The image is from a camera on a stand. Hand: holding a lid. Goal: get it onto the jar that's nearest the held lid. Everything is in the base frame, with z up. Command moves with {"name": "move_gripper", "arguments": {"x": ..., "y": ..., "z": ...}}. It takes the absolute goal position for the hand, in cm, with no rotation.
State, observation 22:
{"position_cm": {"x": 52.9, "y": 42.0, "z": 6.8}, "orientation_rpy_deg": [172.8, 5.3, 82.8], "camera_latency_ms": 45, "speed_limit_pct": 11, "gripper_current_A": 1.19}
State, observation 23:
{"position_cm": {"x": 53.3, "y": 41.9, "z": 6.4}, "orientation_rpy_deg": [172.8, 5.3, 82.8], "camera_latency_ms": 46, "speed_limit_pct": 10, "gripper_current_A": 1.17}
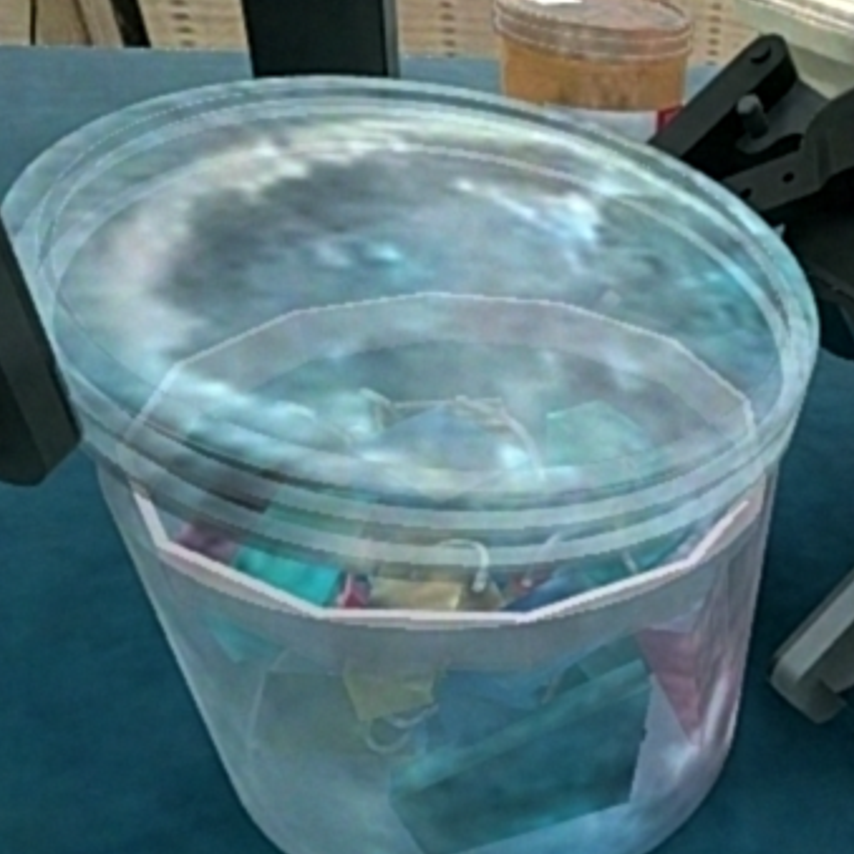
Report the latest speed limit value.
10%
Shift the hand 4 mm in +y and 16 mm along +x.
{"name": "move_gripper", "arguments": {"x": 54.9, "y": 42.3, "z": 6.4}}
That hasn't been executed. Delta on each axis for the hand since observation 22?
{"x": 0.4, "y": -0.1, "z": -0.4}
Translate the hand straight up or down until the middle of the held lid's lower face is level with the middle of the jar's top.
{"name": "move_gripper", "arguments": {"x": 53.3, "y": 41.9, "z": 5.0}}
